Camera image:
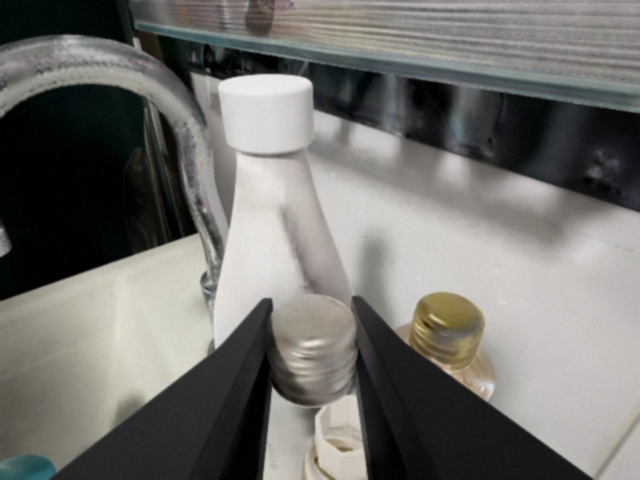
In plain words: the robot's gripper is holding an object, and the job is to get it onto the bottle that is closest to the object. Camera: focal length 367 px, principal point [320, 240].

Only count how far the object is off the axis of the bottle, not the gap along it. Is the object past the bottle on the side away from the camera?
Yes
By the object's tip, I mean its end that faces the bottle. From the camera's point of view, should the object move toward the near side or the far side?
Toward the near side.
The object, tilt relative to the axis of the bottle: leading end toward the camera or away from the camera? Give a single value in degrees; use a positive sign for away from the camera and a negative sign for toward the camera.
-1
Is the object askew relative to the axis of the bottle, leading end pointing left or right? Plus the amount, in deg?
1° left
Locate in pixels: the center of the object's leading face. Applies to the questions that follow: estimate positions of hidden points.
[312, 368]
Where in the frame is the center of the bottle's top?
[346, 423]
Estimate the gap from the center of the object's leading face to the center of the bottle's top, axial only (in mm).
18.7
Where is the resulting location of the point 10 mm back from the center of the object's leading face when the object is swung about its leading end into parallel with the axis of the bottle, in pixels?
[311, 345]
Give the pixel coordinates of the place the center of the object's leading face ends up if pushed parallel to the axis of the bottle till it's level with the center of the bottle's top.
[313, 404]
